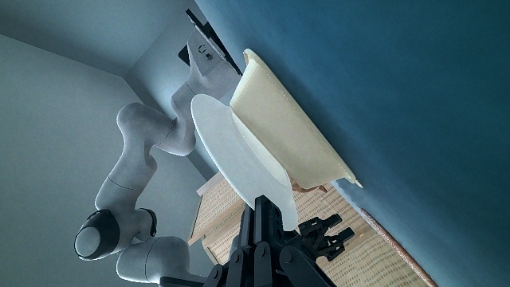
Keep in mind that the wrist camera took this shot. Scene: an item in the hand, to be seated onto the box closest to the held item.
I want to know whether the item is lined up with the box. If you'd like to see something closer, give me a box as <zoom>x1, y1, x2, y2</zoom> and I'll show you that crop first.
<zoom>200, 50, 350, 200</zoom>
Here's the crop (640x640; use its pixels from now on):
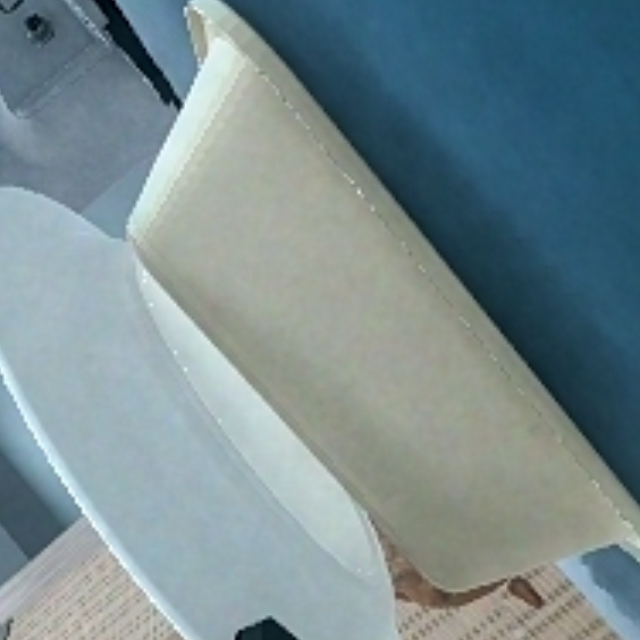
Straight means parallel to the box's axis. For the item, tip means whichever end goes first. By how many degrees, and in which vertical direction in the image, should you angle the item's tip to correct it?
4° up
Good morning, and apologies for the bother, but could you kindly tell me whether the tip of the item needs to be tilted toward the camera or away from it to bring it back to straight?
Away
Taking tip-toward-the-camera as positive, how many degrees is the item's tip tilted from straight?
3 degrees
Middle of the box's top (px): (284, 401)
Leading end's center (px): (268, 411)
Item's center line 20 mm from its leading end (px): (220, 447)
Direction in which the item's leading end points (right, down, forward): [0.78, -0.59, -0.21]
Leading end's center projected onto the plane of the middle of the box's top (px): (282, 399)
